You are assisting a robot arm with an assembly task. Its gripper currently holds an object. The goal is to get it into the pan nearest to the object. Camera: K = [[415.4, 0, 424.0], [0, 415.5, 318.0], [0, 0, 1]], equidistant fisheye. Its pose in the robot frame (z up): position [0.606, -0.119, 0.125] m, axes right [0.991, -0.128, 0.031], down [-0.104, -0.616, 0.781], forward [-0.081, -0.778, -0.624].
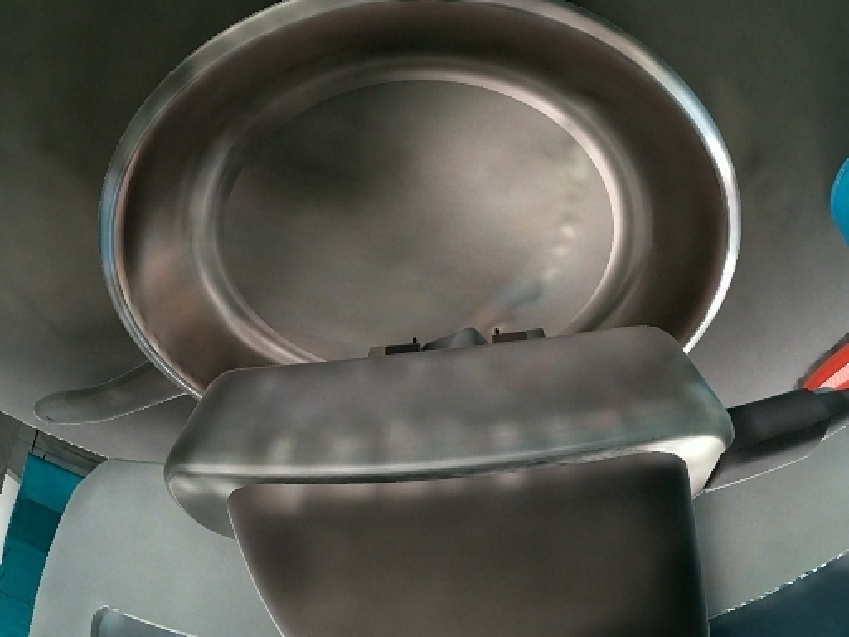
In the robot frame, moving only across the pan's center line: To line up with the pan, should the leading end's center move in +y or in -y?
-y
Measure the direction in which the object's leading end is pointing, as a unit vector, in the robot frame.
[0.00, 0.00, -1.00]
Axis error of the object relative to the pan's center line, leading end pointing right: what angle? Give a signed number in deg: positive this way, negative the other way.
0
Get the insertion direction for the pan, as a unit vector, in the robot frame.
[0.00, 0.00, -1.00]
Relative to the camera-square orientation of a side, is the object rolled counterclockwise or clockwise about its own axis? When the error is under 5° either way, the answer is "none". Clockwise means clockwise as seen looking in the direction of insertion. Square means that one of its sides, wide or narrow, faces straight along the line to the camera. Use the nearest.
Counterclockwise
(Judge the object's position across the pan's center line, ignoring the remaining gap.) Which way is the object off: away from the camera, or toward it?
toward
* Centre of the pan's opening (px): (423, 350)
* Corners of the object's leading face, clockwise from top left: (418, 342), (472, 321), (497, 349), (447, 367)
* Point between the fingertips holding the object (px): (458, 354)
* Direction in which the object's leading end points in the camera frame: [-0.03, -0.78, 0.62]
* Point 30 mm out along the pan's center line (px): (426, 427)
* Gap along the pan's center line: 1.36 cm
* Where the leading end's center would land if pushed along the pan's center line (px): (455, 311)
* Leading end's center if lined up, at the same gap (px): (424, 383)
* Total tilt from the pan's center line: 0°
